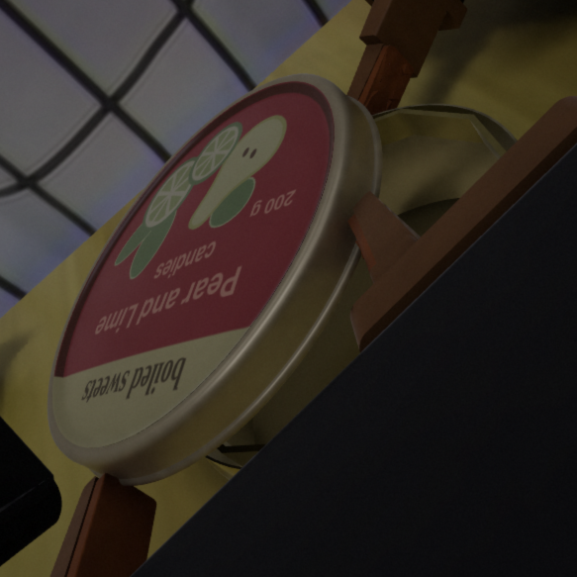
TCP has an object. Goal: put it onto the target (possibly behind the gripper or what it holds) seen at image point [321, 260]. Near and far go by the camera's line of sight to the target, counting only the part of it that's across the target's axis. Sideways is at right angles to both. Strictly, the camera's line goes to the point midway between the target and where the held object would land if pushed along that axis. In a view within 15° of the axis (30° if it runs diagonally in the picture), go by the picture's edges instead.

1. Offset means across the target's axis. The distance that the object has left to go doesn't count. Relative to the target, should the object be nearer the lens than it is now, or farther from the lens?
Nearer
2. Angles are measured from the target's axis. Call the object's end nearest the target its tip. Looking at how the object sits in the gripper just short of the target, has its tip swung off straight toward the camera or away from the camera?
Its tip has swung 4° toward the camera.
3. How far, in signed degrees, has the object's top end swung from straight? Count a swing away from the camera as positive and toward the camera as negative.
+4°
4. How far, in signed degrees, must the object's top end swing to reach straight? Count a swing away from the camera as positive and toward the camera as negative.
-4°
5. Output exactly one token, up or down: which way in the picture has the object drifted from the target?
down
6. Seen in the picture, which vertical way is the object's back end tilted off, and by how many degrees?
Down, 7°
